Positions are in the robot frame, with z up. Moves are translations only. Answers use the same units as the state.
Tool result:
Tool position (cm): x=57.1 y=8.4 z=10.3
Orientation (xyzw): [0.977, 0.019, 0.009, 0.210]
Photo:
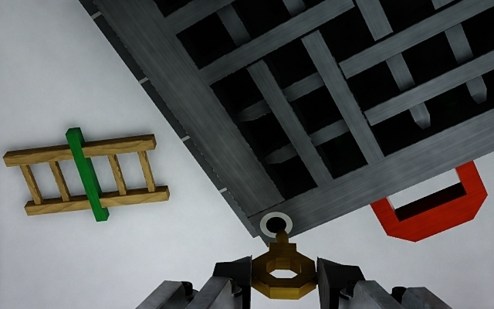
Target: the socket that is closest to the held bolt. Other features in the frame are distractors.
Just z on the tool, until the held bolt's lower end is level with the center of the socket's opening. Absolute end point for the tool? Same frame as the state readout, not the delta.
x=57.1 y=8.4 z=10.1
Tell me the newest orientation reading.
[0.977, 0.019, 0.009, 0.210]
